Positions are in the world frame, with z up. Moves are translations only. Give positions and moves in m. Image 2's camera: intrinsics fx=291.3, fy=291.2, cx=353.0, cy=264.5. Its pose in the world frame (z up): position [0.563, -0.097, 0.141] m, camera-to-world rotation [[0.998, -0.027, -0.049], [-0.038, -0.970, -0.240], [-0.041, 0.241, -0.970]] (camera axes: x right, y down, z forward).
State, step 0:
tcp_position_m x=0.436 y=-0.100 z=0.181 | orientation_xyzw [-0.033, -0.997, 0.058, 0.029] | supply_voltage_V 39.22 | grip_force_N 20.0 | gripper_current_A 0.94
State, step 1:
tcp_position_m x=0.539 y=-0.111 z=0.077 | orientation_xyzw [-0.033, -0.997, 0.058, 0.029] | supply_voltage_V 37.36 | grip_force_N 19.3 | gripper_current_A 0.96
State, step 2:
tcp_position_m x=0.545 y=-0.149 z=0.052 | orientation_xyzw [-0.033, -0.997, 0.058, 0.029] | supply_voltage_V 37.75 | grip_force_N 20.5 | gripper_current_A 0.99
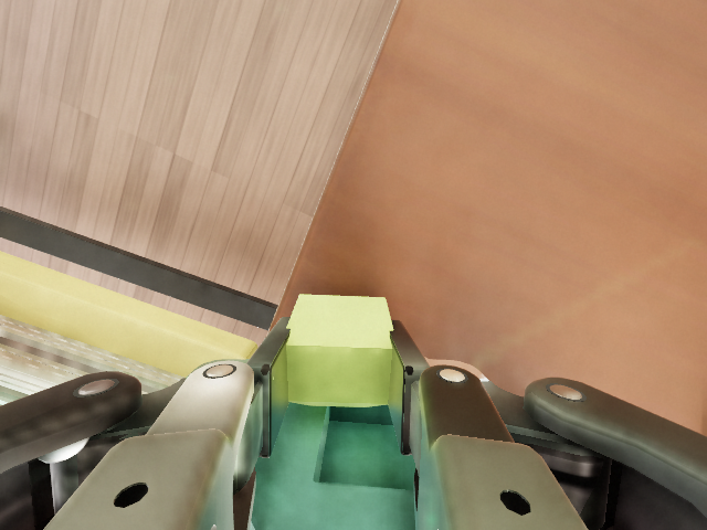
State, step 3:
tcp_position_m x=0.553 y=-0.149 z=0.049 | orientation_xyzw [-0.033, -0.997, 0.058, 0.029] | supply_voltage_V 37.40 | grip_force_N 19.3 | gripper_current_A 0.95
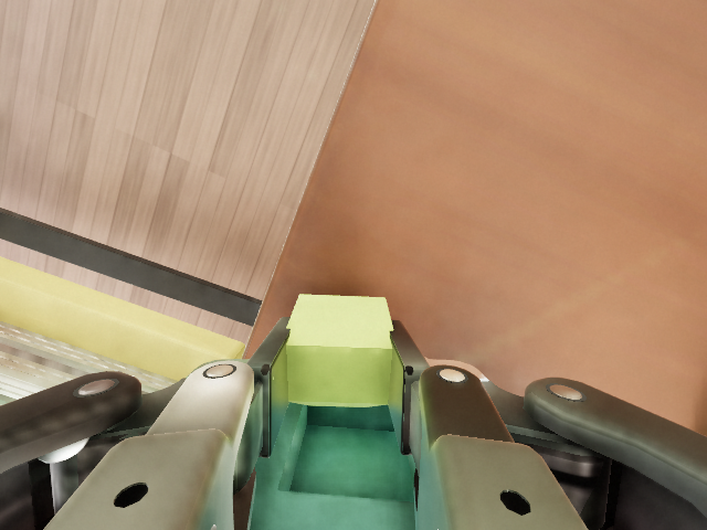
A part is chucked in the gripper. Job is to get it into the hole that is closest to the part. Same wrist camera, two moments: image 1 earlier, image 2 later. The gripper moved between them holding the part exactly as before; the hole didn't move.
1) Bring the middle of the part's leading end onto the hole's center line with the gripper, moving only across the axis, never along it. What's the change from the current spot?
x=0.007 y=-0.001 z=0.018
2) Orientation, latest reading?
[-0.033, -0.997, 0.058, 0.029]
